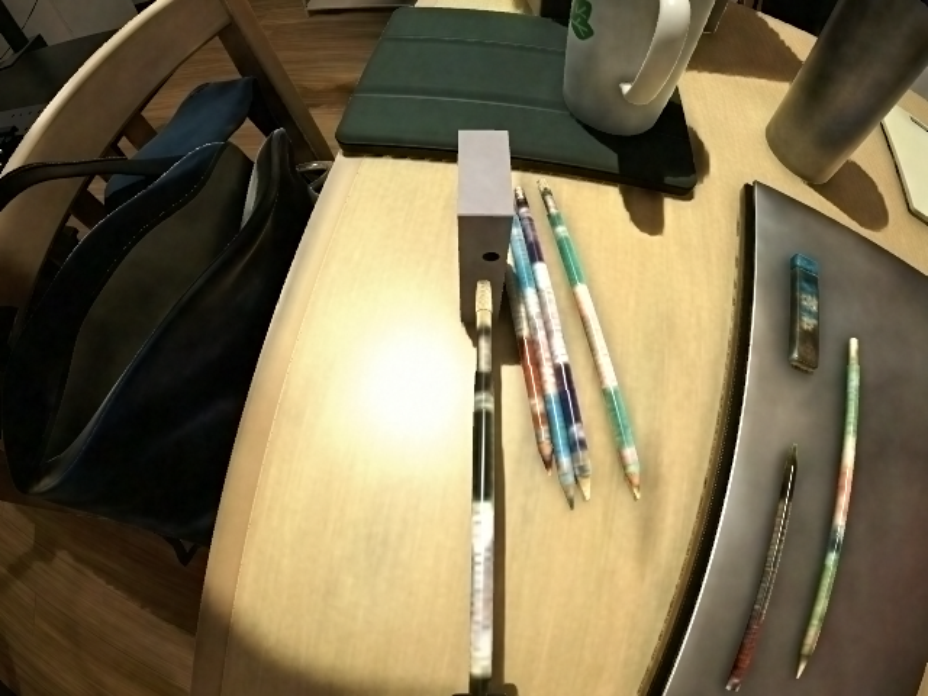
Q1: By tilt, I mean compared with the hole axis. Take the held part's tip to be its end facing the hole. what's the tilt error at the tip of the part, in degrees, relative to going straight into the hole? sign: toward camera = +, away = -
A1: -6.9°
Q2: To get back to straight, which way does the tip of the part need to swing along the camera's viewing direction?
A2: Toward the camera
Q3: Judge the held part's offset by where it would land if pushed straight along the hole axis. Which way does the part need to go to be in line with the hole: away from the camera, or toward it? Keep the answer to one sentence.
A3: It needs to go toward the camera.
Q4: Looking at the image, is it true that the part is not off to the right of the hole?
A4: Yes
